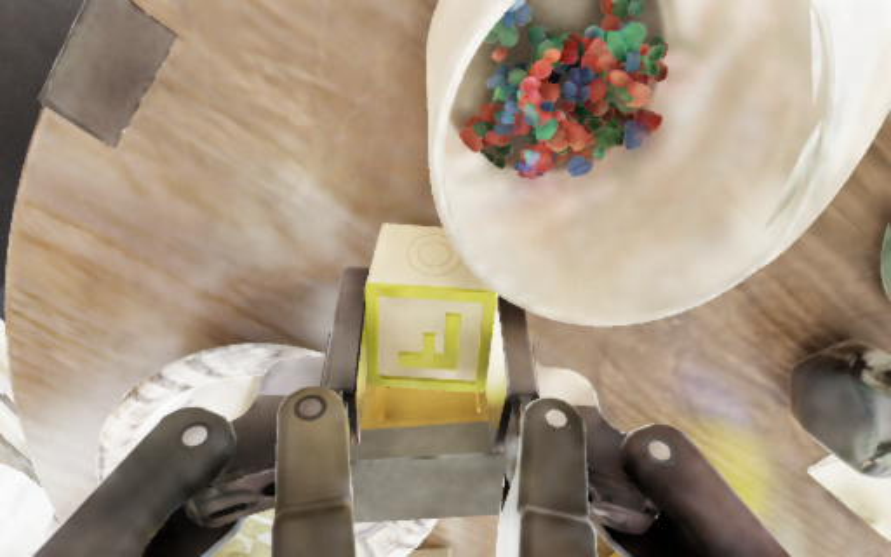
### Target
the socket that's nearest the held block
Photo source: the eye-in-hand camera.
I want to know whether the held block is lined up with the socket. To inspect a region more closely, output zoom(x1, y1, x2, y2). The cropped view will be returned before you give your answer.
zoom(240, 170, 580, 510)
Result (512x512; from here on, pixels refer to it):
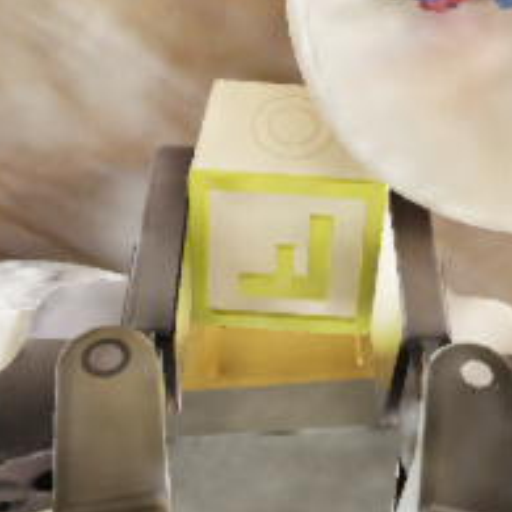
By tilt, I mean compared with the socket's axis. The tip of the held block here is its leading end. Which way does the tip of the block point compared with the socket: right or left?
Left
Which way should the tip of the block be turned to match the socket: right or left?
Right
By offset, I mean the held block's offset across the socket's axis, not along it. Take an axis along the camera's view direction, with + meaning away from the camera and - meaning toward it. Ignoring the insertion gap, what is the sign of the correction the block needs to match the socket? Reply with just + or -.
+
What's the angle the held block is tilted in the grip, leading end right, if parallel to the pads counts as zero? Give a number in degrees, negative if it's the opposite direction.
1
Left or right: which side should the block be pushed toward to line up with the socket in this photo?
left
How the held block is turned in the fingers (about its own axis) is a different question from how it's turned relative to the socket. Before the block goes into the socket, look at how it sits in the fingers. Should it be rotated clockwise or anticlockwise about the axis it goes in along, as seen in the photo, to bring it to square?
It should be rotated anticlockwise.
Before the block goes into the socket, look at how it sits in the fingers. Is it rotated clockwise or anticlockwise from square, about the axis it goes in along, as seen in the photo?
It's rotated clockwise from square.
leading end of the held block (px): (285, 270)
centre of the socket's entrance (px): (280, 312)
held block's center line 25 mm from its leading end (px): (294, 147)
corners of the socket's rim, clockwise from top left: (212, 266), (351, 256), (361, 366), (198, 376)
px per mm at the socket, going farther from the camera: 3.4
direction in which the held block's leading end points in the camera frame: [-0.07, 0.85, 0.52]
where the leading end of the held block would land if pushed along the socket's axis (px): (294, 350)
